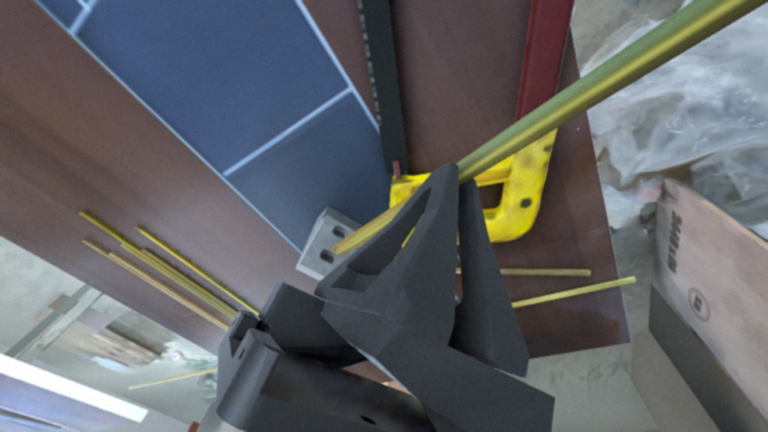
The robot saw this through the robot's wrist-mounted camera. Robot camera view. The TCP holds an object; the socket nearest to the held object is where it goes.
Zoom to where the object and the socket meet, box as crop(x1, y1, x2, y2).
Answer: crop(280, 220, 380, 320)
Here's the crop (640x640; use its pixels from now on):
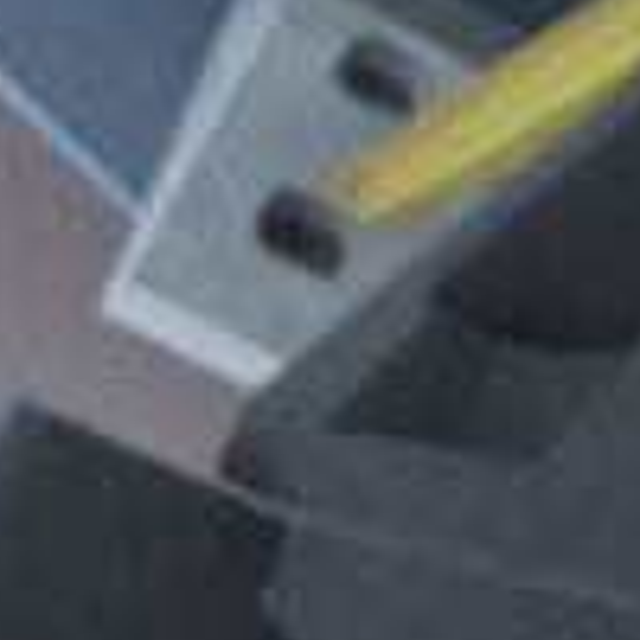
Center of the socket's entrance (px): [311, 232]
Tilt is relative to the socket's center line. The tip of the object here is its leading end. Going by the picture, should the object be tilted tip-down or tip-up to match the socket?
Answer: tip-up
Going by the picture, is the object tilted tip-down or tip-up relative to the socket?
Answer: tip-down
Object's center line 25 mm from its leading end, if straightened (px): [434, 149]
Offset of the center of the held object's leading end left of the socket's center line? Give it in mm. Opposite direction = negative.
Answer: 2.7
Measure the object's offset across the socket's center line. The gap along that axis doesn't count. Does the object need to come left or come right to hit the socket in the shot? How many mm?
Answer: Right, 2.7 mm
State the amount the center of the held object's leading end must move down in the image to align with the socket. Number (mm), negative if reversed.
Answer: -4.2
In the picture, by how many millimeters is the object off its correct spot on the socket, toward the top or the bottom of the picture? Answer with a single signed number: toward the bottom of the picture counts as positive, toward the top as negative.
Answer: +4.2 mm
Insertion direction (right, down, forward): [-0.45, 0.34, 0.82]
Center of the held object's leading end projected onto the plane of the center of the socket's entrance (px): [290, 259]
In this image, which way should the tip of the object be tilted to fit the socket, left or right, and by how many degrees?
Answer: Right, 8 degrees
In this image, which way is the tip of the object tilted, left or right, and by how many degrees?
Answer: Left, 8 degrees
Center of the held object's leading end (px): [365, 202]
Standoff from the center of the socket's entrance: 33.2 mm
